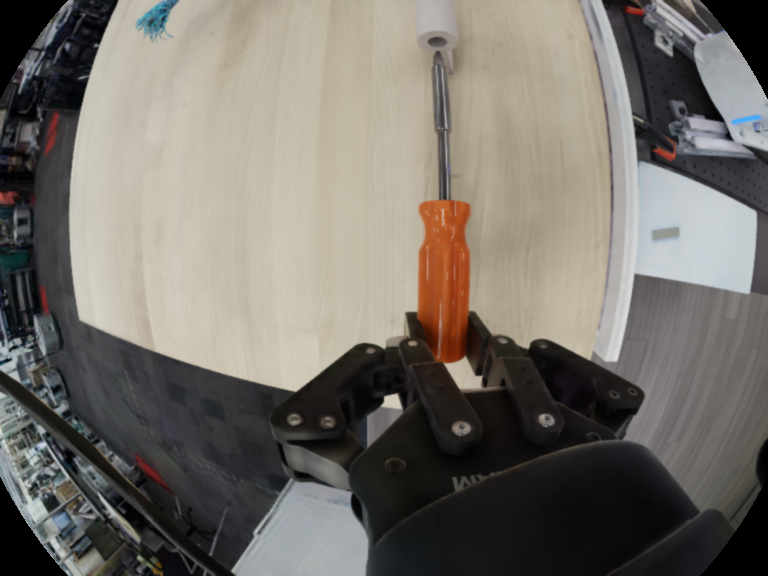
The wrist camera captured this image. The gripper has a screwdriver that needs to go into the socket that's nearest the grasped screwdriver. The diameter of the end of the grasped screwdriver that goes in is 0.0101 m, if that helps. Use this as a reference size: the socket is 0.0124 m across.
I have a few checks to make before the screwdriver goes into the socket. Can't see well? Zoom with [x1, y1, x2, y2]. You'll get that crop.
[390, 10, 490, 110]
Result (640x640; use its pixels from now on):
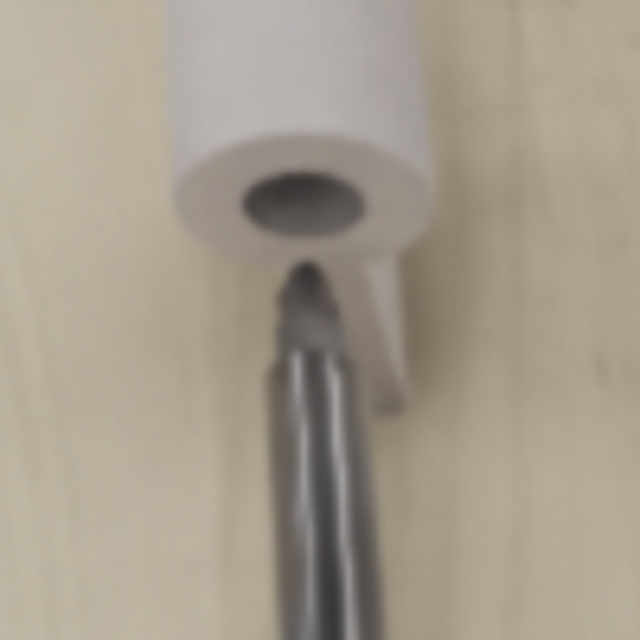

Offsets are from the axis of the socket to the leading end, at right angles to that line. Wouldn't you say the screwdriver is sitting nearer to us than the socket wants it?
No

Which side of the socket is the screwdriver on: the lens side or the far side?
the far side

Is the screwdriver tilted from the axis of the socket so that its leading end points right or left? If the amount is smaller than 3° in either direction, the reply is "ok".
ok

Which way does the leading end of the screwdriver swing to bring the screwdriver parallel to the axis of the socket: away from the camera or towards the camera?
Towards

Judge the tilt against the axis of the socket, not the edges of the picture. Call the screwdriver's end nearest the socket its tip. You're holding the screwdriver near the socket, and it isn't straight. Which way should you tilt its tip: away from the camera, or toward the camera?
toward
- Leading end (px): (305, 267)
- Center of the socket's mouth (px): (304, 206)
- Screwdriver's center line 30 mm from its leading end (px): (324, 497)
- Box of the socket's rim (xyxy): [241, 171, 366, 238]
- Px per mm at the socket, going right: 10.0
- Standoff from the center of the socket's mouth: 7.0 mm
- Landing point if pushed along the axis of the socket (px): (302, 216)
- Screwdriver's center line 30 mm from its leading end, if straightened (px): (317, 510)
